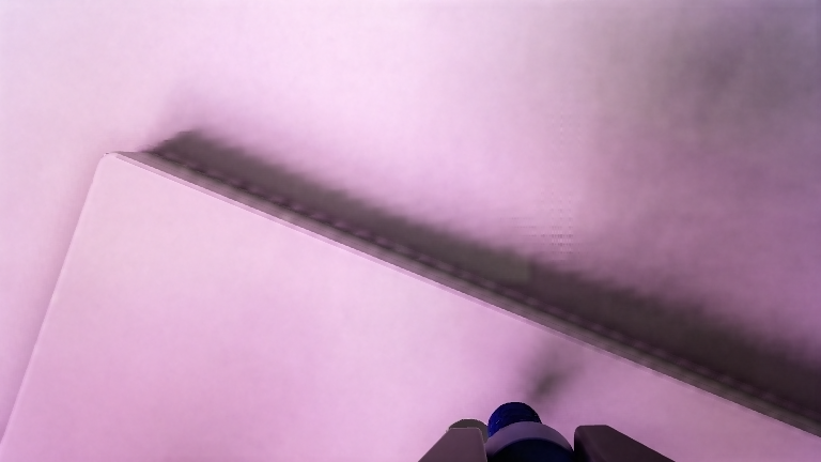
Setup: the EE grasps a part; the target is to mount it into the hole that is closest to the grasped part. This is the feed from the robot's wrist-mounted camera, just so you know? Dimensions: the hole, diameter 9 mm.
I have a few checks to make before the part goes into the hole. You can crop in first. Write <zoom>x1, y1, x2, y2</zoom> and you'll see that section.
<zoom>390, 192, 660, 462</zoom>
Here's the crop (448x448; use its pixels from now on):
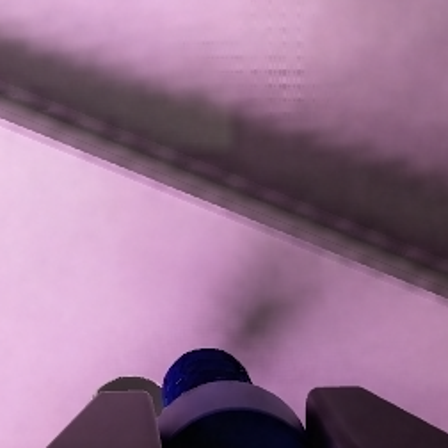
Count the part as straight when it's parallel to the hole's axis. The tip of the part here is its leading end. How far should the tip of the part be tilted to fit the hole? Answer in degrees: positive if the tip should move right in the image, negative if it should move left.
+3.1°
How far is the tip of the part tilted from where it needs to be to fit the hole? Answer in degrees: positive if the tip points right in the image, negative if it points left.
-3.1°
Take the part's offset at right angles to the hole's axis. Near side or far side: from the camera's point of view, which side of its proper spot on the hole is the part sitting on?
Near side
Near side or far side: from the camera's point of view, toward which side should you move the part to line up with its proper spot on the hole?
Far side
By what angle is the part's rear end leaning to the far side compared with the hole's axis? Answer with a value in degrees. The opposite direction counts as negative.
-2.2
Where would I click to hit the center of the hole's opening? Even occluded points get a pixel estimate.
(132, 422)
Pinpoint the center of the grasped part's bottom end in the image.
(206, 390)
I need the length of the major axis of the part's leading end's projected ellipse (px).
92
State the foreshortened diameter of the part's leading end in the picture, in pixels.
88
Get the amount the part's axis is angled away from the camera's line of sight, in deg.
15.3
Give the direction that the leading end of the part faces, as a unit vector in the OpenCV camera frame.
[0.05, -0.03, 1.00]
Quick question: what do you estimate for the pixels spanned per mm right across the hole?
10.3
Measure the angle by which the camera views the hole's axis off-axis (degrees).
18.2
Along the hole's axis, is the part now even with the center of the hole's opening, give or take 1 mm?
No
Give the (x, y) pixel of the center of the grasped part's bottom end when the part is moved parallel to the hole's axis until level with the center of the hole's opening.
(205, 370)
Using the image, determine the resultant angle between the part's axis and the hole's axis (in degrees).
3.8
